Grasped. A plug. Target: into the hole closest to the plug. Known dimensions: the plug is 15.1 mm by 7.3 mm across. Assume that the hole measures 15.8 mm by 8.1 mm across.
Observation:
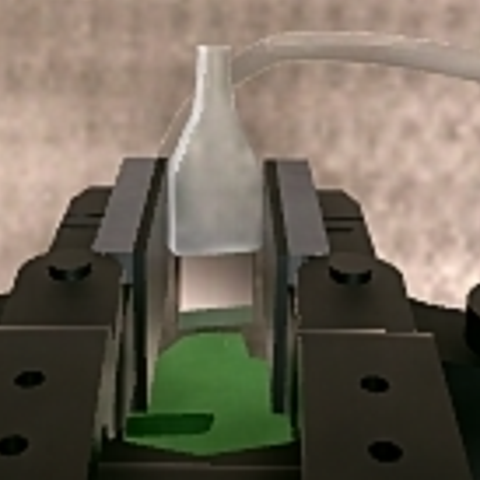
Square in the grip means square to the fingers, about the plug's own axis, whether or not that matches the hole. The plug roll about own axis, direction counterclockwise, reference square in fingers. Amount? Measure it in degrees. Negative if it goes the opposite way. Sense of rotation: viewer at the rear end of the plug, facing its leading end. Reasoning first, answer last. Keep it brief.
Across its leading end, its midline runs from (177, 326) to (251, 320)
Square in the fingers, that would run from (176, 323) to (252, 323)
So it's rolled about 14° counterclockwise
Answer: 14
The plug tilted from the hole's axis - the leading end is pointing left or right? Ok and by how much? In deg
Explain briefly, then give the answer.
Leading end at (214, 323)
30 mm back along its center line: (214, 135)
If it were straight, that would be at (194, 136)
The difference has a component of 19.6 px right
At about 6.4 px/mm, that's 19.6 / 6.4 = 3.1 mm
Its rear end leans asin(3.1 / 30) = 6° that way, so its leading end points left
Answer: Left, 6°
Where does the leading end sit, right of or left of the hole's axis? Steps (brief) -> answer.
Leading end at (214, 323), hole at (163, 424)
Gap along the axis ≈ 14.8 mm
Pushed straight in, it lands at (224, 414)
Its miss has a component of 61.5 px right
Scale that way ≈ 6.32 px/mm
Offset = 61.5 / 6.32 = 9.7 mm
Answer: Right
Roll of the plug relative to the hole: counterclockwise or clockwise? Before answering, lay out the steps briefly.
Across its leading end, its midline runs from (177, 326) to (251, 320)
Matched to the hole, that would run from (177, 321) to (252, 325)
So it's rolled about 24° counterclockwise
Answer: Counterclockwise
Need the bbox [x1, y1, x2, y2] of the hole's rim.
[113, 413, 214, 436]
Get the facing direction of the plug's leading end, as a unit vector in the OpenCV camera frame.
[0.00, 1.00, 0.08]
